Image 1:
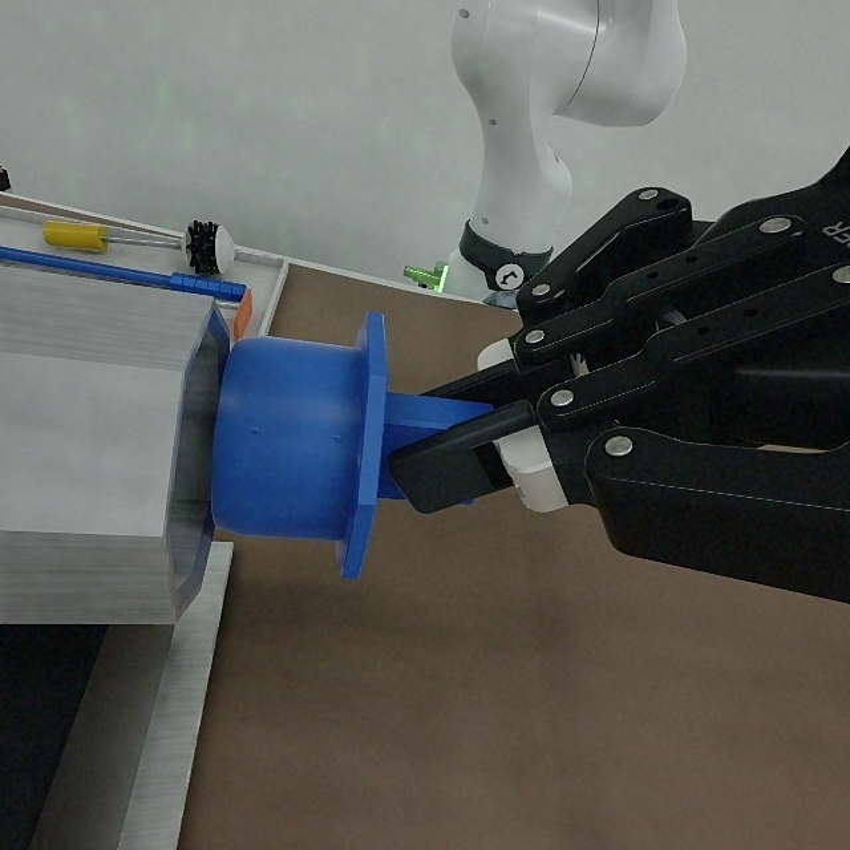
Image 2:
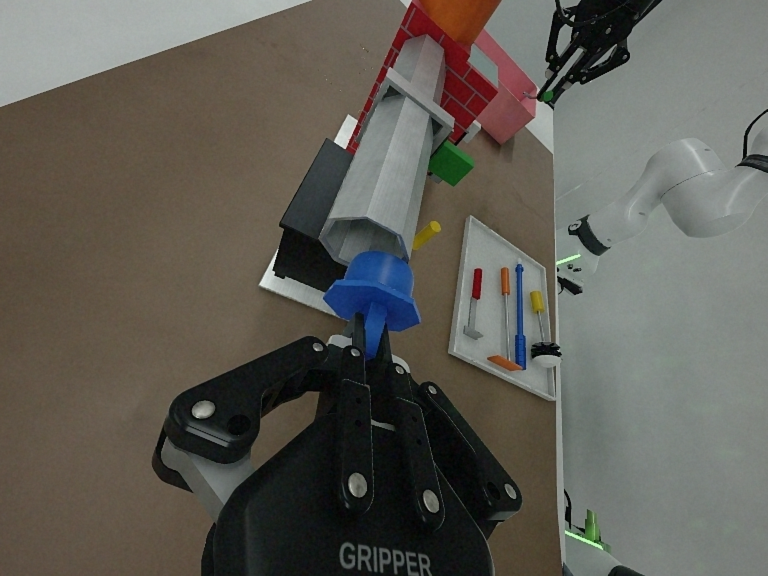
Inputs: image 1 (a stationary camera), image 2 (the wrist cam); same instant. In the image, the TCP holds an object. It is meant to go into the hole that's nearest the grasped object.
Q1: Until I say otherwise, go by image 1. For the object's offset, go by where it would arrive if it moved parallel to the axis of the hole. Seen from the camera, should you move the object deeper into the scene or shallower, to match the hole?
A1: Shallower
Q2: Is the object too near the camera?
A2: No
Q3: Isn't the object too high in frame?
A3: Yes
